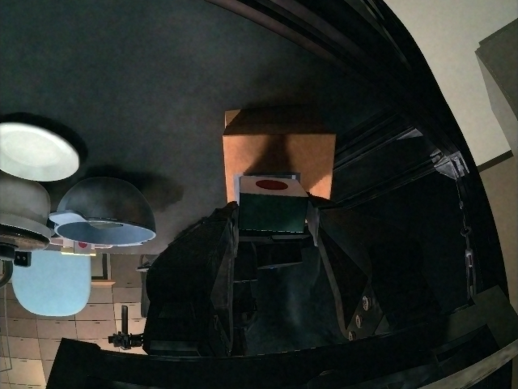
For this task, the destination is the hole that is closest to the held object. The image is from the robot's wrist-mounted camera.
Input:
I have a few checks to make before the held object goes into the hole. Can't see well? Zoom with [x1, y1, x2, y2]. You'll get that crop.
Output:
[220, 140, 330, 250]
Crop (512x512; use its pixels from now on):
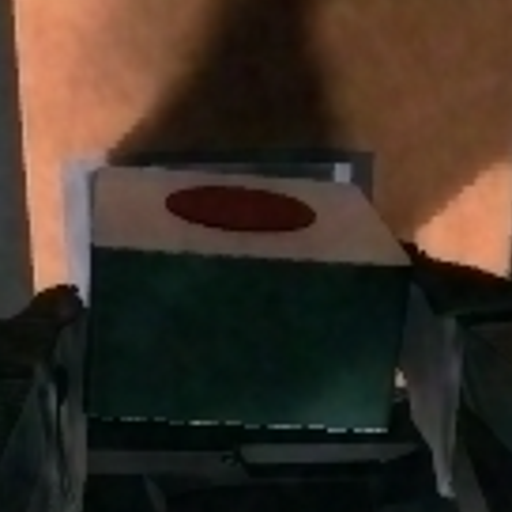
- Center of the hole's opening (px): (219, 236)
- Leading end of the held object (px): (221, 244)
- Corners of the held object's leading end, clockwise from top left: (96, 165), (356, 183), (339, 320), (87, 305)
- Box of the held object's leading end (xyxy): [87, 165, 356, 320]
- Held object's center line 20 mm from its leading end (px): (233, 294)
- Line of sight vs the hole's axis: 27°
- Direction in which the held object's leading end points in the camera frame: [-0.04, -0.31, 0.95]
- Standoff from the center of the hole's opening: 2.6 mm
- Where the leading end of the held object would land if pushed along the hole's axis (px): (219, 236)
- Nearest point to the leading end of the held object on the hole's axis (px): (220, 245)
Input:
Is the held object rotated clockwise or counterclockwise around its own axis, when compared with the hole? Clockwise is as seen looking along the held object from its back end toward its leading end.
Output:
Clockwise
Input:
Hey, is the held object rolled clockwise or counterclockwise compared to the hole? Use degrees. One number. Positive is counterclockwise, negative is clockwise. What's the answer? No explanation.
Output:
-6
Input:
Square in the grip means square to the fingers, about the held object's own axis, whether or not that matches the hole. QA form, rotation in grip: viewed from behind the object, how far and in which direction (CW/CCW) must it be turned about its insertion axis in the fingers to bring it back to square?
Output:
9° CCW
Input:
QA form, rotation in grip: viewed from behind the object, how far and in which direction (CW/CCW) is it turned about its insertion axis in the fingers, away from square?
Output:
9° CW
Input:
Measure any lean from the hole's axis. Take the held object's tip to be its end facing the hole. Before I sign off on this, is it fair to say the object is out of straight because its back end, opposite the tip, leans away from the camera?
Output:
No
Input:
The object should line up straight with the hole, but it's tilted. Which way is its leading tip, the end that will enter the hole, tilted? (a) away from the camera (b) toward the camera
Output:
a
